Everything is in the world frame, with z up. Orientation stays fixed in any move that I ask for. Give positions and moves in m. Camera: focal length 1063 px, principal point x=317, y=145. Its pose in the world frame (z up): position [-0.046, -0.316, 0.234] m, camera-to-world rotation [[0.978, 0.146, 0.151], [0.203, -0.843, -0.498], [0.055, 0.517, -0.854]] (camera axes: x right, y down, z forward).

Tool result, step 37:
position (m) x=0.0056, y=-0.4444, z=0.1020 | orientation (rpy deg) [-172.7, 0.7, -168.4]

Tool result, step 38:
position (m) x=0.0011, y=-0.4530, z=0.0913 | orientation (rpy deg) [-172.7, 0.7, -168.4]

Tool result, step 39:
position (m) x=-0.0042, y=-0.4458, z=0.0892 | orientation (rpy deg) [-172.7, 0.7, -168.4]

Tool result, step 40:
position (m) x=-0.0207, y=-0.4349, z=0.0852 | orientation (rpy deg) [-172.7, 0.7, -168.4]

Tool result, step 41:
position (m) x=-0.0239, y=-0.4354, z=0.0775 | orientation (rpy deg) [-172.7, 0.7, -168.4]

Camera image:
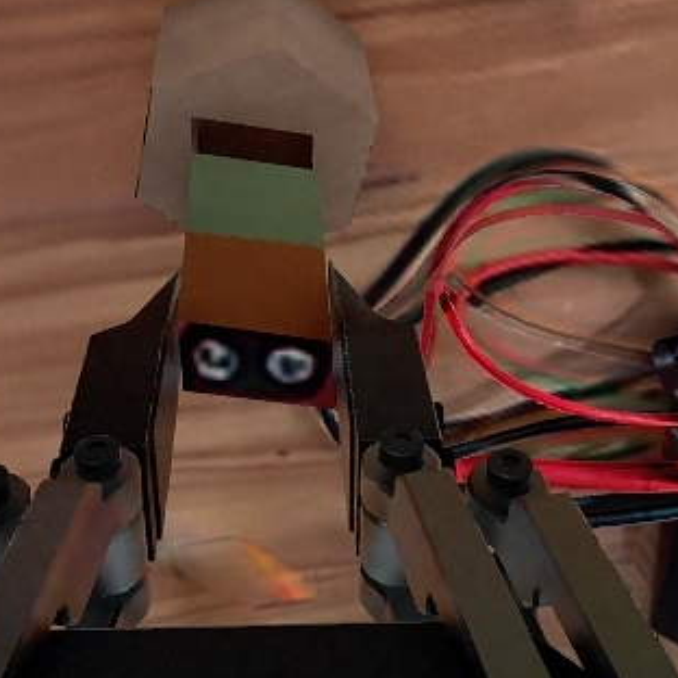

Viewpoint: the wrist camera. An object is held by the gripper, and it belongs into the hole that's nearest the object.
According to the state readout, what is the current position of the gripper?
x=-0.0239, y=-0.4354, z=0.0775

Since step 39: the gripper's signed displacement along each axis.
x=-0.0197, y=0.0104, z=-0.0117

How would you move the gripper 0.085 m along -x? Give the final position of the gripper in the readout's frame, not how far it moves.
x=-0.1089, y=-0.4354, z=0.0775
